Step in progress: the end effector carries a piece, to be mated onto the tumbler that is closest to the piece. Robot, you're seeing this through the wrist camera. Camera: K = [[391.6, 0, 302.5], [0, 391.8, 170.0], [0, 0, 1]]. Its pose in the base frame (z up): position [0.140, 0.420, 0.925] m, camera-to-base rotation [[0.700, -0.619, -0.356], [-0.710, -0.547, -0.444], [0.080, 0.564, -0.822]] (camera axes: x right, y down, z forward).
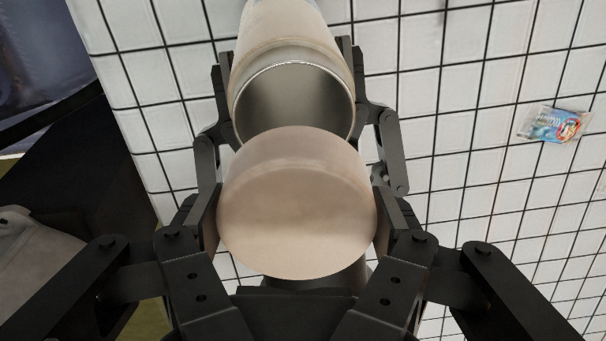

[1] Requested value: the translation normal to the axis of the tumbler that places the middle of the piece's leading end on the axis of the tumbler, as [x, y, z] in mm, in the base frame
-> [16.9, 16.6, 0.0]
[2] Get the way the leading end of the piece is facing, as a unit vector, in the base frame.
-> [0.07, -0.06, -1.00]
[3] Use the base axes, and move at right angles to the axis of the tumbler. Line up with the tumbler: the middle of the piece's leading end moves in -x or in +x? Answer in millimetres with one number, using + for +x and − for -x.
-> 17
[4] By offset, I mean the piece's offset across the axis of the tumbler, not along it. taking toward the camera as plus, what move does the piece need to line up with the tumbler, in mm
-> +24 mm
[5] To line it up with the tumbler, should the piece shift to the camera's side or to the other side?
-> the camera's side
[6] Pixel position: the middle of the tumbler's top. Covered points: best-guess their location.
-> (294, 121)
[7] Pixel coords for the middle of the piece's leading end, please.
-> (297, 188)
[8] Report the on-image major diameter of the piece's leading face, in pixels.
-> 144
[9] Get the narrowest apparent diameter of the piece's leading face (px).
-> 114
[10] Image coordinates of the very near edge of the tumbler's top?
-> (287, 59)
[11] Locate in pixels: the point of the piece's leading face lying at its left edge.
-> (227, 193)
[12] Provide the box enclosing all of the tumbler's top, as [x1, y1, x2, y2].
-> [231, 59, 357, 172]
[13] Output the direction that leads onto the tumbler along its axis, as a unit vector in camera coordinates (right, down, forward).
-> [-0.08, -0.56, 0.82]
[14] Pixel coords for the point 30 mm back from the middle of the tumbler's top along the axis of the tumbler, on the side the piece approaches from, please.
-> (299, 156)
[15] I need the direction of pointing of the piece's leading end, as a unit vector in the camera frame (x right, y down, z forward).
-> [0.01, -0.57, 0.82]
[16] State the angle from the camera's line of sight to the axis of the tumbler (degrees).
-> 27
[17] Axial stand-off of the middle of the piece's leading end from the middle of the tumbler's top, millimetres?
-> 19 mm
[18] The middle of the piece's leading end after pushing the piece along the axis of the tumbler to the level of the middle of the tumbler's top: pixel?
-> (295, 164)
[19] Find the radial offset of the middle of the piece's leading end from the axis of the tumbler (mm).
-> 24
